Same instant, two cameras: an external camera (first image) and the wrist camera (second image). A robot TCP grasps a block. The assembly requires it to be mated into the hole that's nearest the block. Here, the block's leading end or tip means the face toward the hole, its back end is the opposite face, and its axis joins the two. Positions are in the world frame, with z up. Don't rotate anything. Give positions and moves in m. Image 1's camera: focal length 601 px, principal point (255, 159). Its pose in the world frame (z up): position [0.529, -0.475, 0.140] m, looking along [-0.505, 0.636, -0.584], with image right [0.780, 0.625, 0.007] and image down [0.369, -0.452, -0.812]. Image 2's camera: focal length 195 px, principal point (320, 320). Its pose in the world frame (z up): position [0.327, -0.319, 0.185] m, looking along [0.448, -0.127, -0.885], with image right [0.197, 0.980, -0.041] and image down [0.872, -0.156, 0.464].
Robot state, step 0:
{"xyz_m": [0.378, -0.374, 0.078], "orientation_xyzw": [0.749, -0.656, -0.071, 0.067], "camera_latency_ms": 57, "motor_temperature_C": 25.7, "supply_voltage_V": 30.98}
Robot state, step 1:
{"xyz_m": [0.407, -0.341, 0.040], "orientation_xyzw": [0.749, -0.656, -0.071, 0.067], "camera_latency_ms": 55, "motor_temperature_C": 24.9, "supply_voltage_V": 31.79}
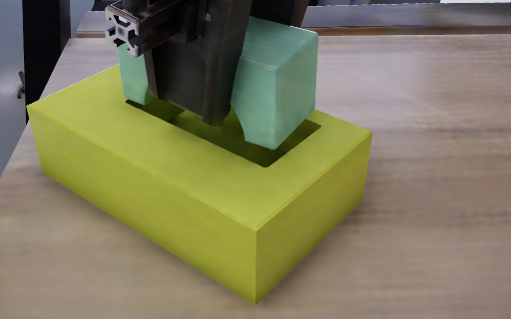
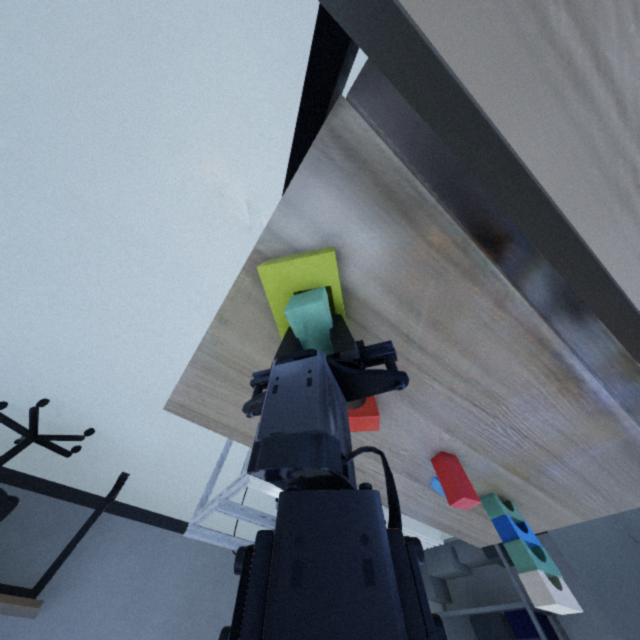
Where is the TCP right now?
[0.407, -0.341, 0.040]
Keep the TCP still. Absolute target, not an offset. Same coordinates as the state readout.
[0.407, -0.341, 0.040]
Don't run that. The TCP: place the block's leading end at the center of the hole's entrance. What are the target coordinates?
[0.409, -0.342, 0.037]
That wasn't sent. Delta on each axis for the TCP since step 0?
[0.029, 0.033, -0.038]
